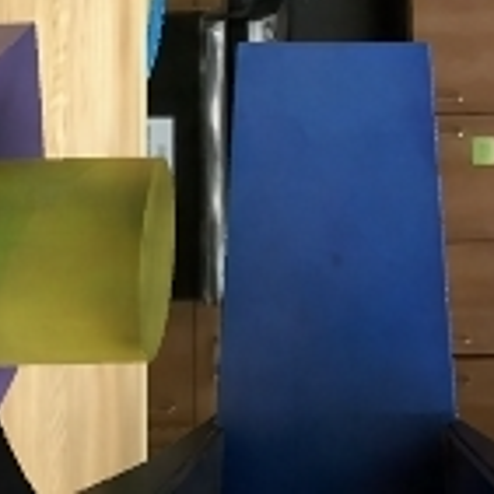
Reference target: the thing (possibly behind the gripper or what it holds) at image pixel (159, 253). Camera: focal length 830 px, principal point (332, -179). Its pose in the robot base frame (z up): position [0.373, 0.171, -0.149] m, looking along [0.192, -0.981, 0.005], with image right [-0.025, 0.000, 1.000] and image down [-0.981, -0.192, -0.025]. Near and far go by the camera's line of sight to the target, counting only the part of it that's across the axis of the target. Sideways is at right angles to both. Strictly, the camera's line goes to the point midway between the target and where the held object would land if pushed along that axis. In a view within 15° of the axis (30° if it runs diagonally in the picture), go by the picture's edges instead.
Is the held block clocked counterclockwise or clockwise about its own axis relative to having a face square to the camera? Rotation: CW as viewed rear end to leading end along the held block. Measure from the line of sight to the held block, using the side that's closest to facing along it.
clockwise
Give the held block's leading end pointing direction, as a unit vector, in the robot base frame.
[0.02, 0.01, -1.00]
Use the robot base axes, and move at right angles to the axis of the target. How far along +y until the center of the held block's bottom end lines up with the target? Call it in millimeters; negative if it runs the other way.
-7.2
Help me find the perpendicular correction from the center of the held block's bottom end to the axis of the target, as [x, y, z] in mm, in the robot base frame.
[3.7, -7.2, 0.0]
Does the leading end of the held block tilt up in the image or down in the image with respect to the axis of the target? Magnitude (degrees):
up, 1°
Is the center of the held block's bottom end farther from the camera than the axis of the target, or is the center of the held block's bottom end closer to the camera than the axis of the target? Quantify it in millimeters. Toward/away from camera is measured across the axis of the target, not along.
Unclear from this view: somewhere between 8.0 mm closer and 8.0 mm farther. I'd look again from closer, or from another side.
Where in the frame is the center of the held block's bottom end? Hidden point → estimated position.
(242, 282)
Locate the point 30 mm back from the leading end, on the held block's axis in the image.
(391, 281)
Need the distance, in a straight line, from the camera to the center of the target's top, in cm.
20.0 cm
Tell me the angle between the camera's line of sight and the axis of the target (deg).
79°
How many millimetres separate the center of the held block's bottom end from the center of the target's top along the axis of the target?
18.2 mm
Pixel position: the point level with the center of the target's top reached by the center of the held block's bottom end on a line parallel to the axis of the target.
(152, 284)
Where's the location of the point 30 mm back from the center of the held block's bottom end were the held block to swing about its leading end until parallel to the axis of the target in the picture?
(391, 278)
